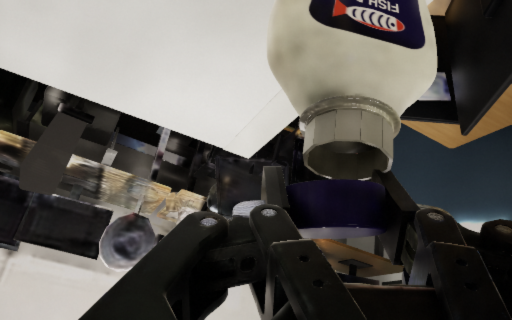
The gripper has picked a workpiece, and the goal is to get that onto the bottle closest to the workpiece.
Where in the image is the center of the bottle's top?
(346, 162)
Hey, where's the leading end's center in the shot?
(330, 190)
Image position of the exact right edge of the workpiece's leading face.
(384, 189)
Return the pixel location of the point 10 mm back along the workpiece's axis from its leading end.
(331, 215)
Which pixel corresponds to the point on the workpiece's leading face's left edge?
(278, 191)
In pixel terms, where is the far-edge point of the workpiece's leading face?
(329, 200)
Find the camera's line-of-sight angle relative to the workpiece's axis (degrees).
78
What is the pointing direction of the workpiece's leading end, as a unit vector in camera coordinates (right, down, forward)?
[0.02, -0.96, 0.29]
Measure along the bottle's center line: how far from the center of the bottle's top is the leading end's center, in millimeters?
11.5 mm
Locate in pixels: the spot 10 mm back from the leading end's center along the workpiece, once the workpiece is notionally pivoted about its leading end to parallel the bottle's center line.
(328, 214)
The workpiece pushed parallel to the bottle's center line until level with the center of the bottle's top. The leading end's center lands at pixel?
(332, 164)
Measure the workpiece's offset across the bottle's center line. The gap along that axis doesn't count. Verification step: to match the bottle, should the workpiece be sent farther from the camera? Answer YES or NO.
NO
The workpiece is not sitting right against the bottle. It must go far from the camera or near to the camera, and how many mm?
Near to the camera, by 2.8 mm.
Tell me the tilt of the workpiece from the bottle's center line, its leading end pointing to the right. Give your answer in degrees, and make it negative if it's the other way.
-6
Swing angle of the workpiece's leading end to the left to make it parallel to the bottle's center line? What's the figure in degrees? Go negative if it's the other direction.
-6
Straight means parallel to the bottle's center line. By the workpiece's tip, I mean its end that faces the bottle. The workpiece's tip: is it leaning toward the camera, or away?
toward
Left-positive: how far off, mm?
5.6 mm
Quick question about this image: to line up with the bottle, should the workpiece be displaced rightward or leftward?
It should be displaced rightward.
